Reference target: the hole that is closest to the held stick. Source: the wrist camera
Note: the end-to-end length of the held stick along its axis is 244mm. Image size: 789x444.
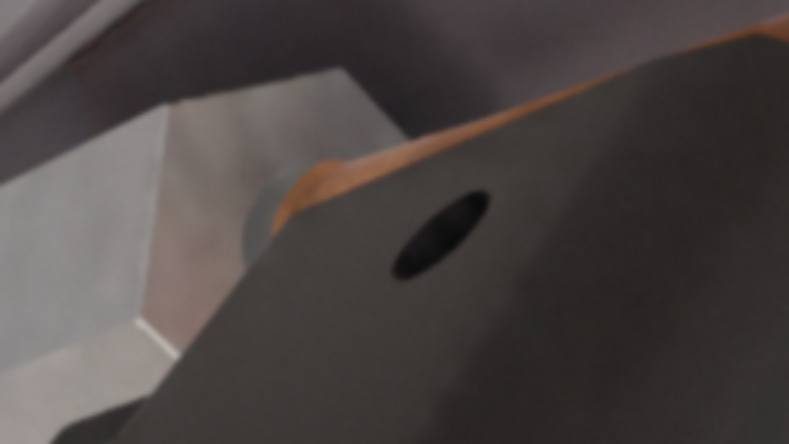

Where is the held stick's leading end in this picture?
(345, 255)

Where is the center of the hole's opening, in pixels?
(323, 261)

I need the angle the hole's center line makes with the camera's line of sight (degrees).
38.6 deg

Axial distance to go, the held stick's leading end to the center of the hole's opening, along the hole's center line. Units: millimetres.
3 mm

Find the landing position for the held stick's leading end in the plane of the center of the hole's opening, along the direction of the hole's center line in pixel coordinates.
(326, 263)

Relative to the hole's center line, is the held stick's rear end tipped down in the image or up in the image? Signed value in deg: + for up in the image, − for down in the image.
-2.9

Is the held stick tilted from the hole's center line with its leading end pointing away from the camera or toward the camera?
Away

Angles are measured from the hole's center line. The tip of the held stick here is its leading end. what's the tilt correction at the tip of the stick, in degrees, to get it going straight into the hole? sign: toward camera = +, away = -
+6.9°

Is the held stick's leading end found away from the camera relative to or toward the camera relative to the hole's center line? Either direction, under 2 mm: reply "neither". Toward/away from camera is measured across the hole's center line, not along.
neither

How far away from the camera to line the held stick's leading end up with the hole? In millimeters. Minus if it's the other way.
0
